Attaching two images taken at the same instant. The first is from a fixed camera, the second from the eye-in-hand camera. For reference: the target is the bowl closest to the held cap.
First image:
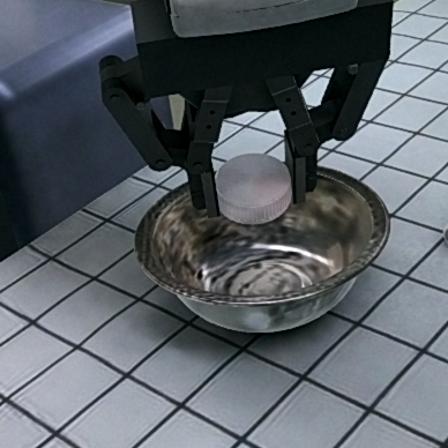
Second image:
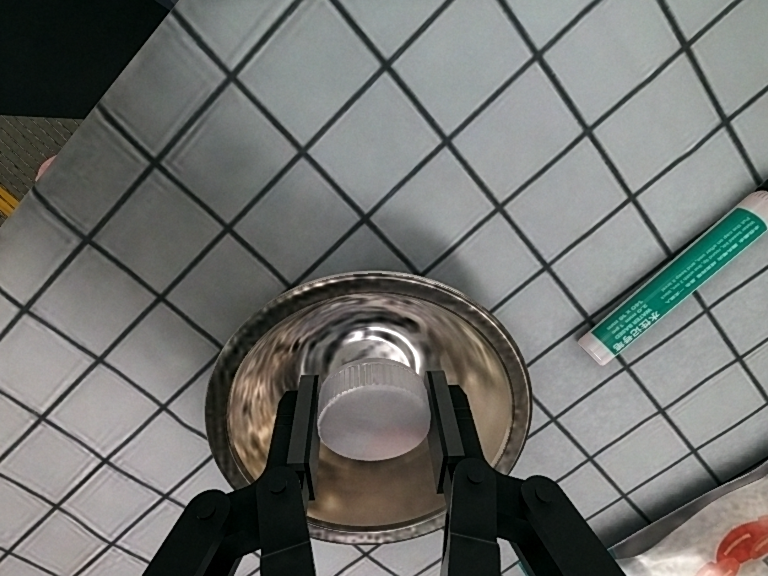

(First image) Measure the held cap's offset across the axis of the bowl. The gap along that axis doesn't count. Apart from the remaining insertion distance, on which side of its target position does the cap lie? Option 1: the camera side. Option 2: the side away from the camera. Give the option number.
2
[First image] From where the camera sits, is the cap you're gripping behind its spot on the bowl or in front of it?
Behind
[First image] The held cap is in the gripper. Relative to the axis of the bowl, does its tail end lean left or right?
Right
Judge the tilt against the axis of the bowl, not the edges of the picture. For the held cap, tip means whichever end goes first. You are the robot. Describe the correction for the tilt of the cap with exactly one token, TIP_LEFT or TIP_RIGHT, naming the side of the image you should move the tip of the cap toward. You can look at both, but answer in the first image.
TIP_RIGHT
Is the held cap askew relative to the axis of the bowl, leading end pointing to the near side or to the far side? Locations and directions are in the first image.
Far side
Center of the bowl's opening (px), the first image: (260, 223)
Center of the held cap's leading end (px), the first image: (253, 197)
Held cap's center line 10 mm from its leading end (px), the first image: (252, 184)
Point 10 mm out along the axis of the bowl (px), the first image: (259, 207)
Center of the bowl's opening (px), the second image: (374, 425)
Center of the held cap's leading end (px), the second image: (372, 396)
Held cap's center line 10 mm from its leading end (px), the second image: (373, 417)
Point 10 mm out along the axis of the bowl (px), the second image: (375, 442)
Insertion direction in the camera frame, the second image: [-0.06, -0.35, 0.94]
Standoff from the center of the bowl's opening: 5.5 mm
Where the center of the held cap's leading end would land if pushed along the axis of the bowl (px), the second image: (372, 388)
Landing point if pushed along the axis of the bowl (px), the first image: (254, 206)
